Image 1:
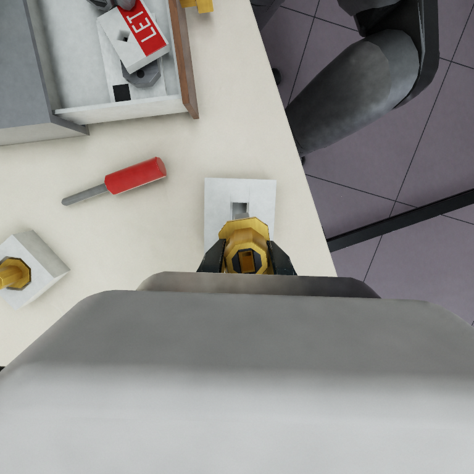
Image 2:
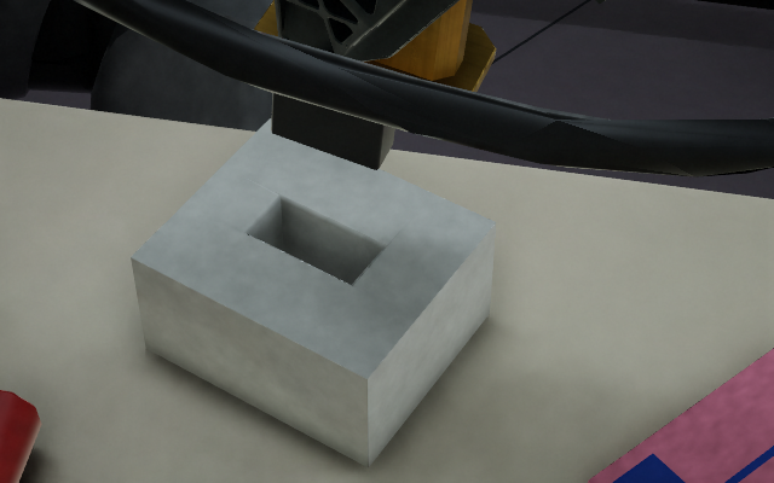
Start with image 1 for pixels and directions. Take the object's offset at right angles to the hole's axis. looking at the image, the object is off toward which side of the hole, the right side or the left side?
the right side
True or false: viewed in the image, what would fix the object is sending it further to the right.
False
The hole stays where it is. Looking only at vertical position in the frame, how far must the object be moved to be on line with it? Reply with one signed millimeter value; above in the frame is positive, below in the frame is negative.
+3 mm
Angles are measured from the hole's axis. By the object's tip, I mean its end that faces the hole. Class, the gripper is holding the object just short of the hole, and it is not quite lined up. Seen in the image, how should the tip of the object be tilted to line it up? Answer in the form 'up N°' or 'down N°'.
down 5°
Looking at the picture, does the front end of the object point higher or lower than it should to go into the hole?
higher
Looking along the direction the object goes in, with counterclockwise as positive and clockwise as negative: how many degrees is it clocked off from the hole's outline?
11°
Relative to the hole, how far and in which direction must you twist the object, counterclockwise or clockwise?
Twist it 11° clockwise.
